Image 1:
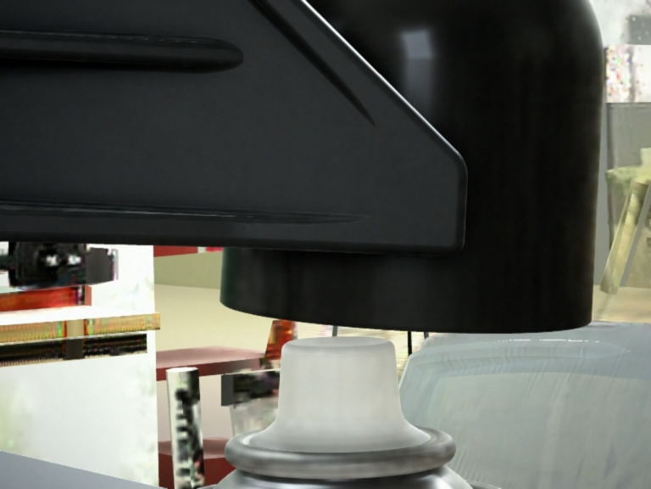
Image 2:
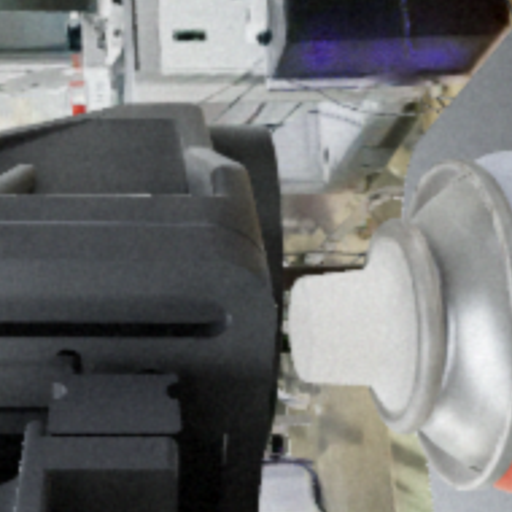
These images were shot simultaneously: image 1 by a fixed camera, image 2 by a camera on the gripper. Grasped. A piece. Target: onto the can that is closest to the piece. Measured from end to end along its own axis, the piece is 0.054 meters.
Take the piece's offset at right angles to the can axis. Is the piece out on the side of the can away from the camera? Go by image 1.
No
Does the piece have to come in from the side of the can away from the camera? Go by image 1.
No
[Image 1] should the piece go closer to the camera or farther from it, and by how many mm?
farther from the camera, 2.2 mm
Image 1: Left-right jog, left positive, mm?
9.6 mm
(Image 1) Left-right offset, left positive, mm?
-9.6 mm
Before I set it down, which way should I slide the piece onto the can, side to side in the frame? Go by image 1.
Left
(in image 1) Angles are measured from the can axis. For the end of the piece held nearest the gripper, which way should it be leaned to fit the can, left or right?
left
